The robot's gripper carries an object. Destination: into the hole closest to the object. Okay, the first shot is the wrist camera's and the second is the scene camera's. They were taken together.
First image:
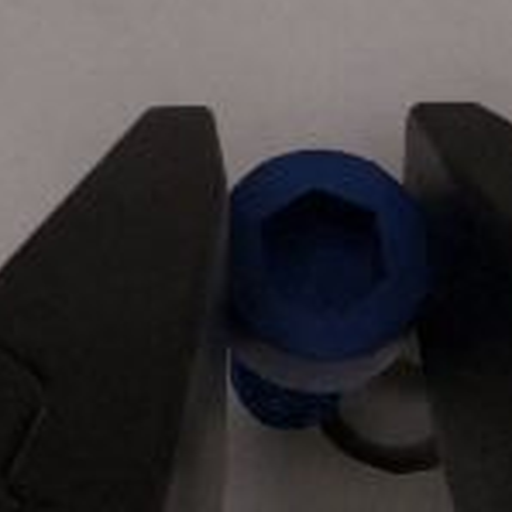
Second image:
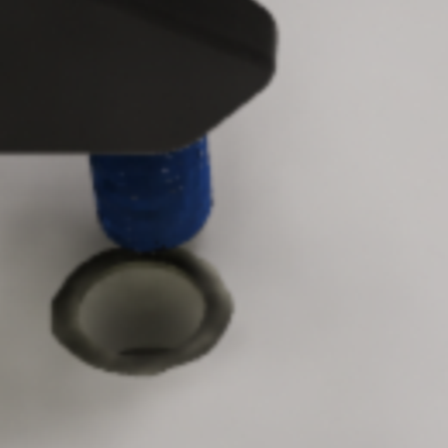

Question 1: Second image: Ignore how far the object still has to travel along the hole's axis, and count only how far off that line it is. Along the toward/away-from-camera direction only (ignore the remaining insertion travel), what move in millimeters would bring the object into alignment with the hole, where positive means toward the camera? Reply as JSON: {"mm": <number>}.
{"mm": 7.3}

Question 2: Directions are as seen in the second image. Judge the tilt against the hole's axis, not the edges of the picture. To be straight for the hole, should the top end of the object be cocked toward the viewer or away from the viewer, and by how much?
Away from the viewer, 6.3°
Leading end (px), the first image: (286, 372)
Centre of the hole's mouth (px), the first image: (392, 382)
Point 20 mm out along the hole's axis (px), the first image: (397, 299)
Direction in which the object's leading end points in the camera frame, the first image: [0.03, 0.49, 0.87]
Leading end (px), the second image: (154, 208)
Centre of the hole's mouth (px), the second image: (140, 307)
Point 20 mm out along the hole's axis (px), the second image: (124, 103)
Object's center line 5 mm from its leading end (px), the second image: (149, 166)
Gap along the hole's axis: 2.3 mm
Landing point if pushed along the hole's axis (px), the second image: (156, 230)
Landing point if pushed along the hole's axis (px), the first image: (287, 380)

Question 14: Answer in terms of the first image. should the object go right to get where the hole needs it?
yes

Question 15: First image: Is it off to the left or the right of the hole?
left
